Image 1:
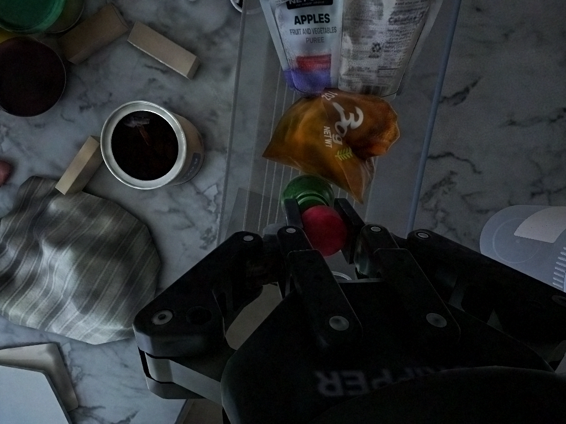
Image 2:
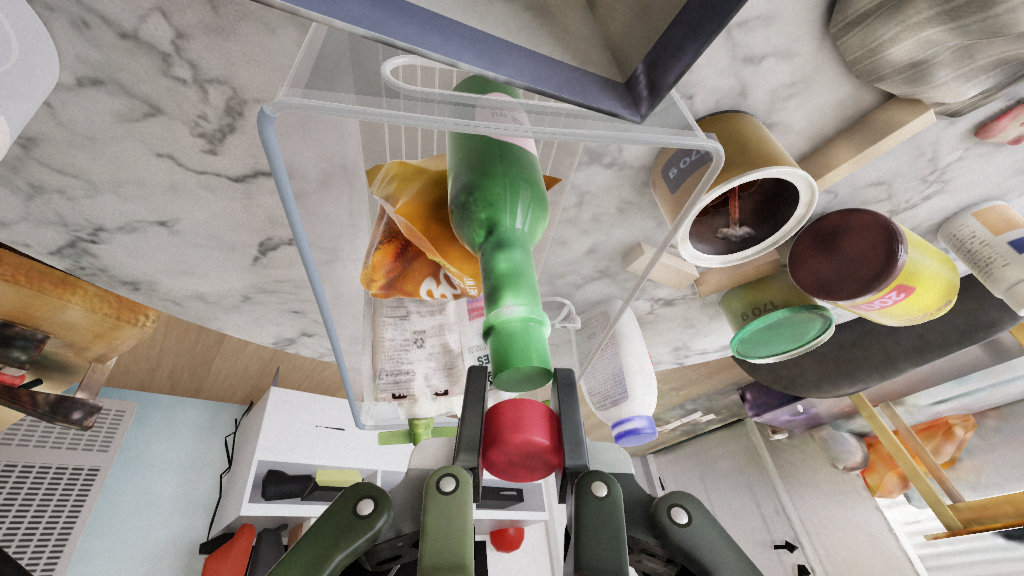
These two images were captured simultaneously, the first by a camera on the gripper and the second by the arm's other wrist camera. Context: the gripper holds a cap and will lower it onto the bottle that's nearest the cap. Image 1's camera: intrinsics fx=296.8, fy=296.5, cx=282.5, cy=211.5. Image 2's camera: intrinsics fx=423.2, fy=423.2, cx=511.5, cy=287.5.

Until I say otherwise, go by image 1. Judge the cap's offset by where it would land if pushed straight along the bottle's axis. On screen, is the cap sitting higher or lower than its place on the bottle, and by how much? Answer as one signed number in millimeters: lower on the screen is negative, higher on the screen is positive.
-2.1 mm

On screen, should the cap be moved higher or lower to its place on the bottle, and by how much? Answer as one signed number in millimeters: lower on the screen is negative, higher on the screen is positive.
+2.1 mm

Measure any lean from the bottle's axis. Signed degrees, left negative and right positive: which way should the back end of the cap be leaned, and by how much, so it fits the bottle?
-8.6°

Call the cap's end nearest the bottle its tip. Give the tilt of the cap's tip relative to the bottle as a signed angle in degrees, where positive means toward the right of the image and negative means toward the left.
-8.6°

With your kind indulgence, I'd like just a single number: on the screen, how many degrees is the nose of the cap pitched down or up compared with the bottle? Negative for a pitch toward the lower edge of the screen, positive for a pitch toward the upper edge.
+16.9°

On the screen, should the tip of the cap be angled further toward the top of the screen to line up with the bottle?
No

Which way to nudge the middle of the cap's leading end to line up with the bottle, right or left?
Left

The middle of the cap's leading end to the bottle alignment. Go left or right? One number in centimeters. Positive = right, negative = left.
-0.29
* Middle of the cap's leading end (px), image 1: [318, 225]
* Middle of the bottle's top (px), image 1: [312, 217]
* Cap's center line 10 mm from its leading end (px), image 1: [323, 234]
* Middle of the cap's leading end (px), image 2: [520, 422]
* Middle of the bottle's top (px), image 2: [523, 380]
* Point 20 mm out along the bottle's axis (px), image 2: [531, 438]
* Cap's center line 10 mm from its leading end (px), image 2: [519, 450]
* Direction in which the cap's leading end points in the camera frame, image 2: [0.03, -0.58, 0.81]
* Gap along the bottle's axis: 1.53 cm
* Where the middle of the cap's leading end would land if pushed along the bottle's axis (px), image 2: [514, 378]
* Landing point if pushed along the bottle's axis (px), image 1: [317, 220]

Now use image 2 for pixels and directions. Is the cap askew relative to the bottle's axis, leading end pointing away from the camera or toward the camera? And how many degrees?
17.9° away

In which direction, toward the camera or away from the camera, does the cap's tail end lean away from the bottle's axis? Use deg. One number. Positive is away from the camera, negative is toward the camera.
-17.9
